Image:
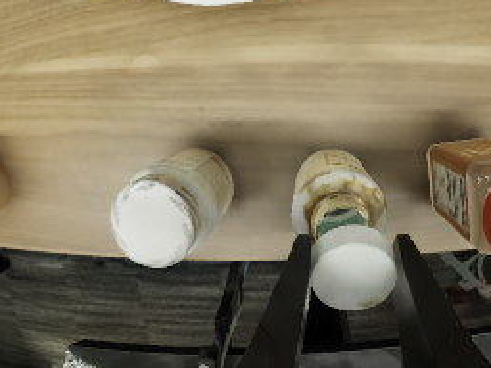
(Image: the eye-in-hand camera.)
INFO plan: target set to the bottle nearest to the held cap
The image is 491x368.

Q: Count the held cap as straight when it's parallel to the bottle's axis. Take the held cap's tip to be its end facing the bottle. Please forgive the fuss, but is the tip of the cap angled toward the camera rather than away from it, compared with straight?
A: Yes
